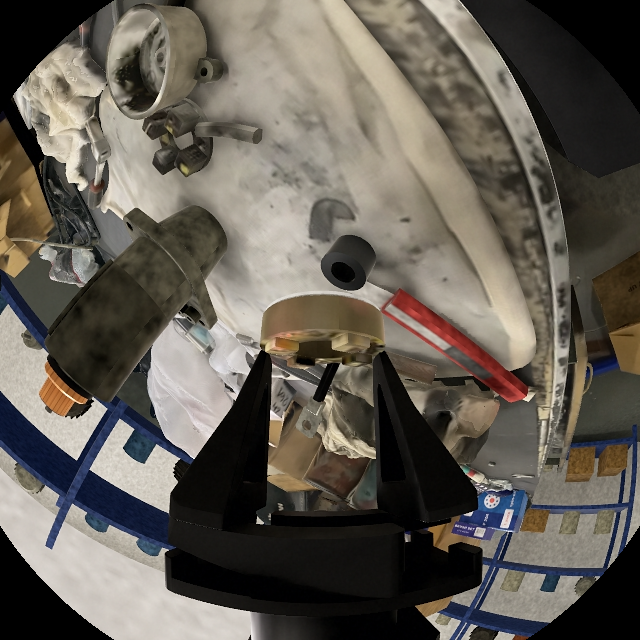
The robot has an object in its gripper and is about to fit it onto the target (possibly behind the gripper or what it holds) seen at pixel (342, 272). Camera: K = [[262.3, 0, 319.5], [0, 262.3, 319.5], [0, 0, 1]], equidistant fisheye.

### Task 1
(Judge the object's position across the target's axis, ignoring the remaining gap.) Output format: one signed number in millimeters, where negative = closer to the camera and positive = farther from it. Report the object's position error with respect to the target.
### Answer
-1.2

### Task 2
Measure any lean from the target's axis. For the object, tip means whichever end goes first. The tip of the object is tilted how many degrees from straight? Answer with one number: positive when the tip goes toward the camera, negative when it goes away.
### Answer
+5°

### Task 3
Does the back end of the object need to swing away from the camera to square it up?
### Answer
No

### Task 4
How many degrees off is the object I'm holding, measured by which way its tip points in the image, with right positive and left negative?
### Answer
-28°

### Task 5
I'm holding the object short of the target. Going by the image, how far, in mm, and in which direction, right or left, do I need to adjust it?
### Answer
3.4 mm, left
